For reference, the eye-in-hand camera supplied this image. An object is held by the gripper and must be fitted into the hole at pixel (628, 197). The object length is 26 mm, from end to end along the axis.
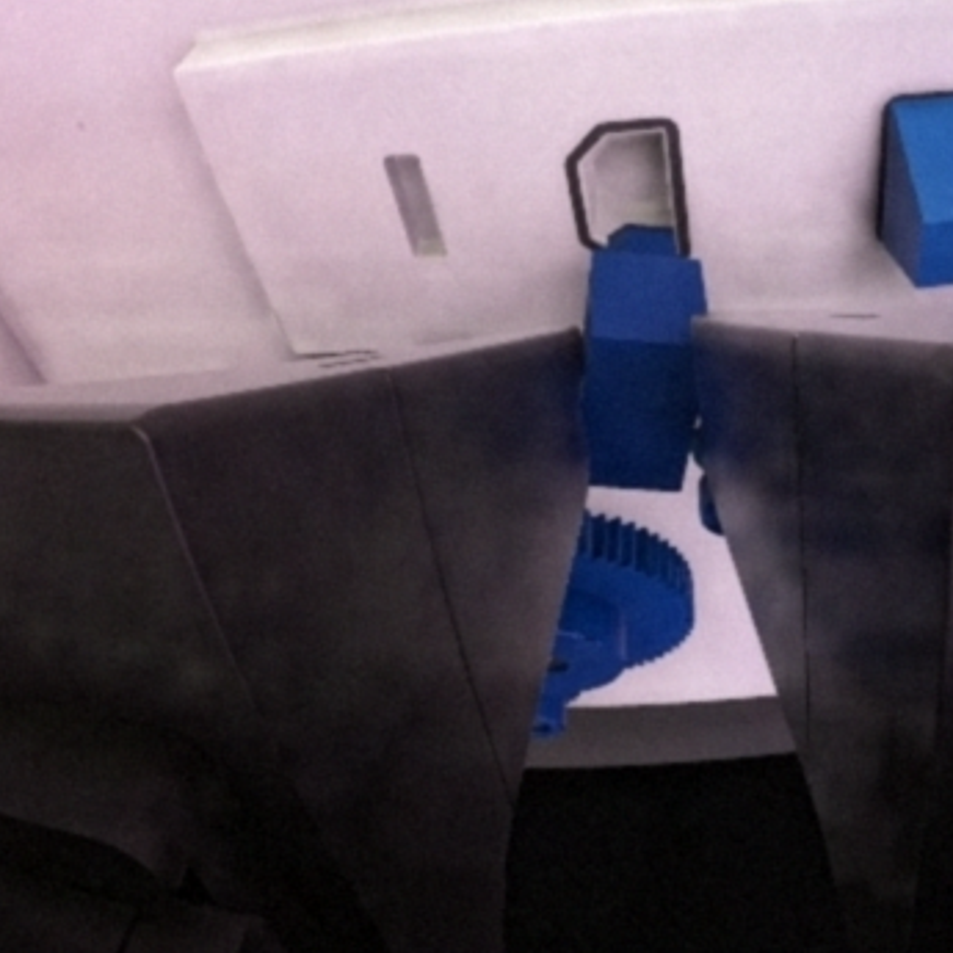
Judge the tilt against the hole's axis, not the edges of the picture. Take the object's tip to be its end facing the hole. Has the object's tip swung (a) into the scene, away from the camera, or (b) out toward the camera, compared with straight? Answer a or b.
a
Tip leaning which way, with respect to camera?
Away from the camera.
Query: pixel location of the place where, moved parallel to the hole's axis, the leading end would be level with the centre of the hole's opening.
(633,258)
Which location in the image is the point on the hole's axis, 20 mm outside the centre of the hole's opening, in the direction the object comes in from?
(627,310)
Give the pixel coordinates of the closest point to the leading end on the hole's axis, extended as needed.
(627,219)
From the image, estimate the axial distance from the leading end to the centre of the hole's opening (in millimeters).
4 mm
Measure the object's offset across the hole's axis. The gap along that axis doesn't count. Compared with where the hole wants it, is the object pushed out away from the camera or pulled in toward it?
Pushed out
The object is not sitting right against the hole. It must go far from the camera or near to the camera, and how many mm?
Near to the camera, by 10 mm.
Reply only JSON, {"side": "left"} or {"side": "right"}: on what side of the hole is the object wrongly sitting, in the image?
{"side": "right"}
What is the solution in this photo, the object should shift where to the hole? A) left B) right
A
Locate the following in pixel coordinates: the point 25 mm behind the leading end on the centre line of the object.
(637,414)
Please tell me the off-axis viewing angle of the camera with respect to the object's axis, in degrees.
34 deg
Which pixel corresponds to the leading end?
(633,280)
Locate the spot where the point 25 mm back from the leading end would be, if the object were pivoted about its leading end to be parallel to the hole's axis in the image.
(634,436)
